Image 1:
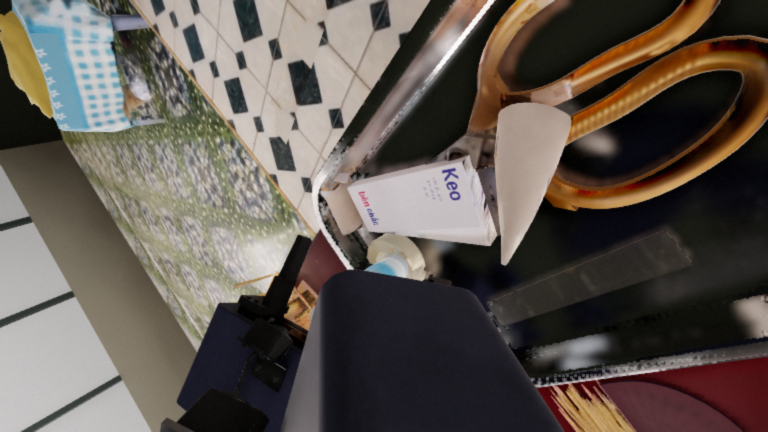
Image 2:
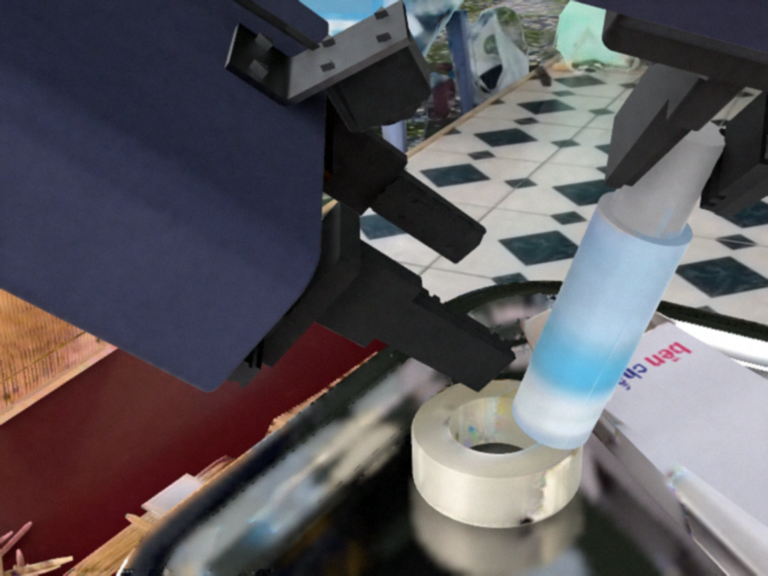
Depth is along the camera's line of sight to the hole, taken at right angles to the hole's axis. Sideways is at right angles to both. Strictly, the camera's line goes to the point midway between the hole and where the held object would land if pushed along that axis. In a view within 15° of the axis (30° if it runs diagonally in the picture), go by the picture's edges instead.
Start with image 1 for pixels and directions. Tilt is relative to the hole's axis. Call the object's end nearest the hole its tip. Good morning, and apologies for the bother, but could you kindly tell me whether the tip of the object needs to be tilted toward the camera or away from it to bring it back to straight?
Toward

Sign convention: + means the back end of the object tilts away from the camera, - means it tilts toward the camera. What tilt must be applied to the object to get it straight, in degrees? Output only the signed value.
+18

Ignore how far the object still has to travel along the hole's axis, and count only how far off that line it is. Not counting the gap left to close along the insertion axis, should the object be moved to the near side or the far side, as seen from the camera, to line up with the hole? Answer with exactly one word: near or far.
far

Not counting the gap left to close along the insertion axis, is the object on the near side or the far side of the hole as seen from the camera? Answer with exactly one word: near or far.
near

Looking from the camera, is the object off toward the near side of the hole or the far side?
Near side
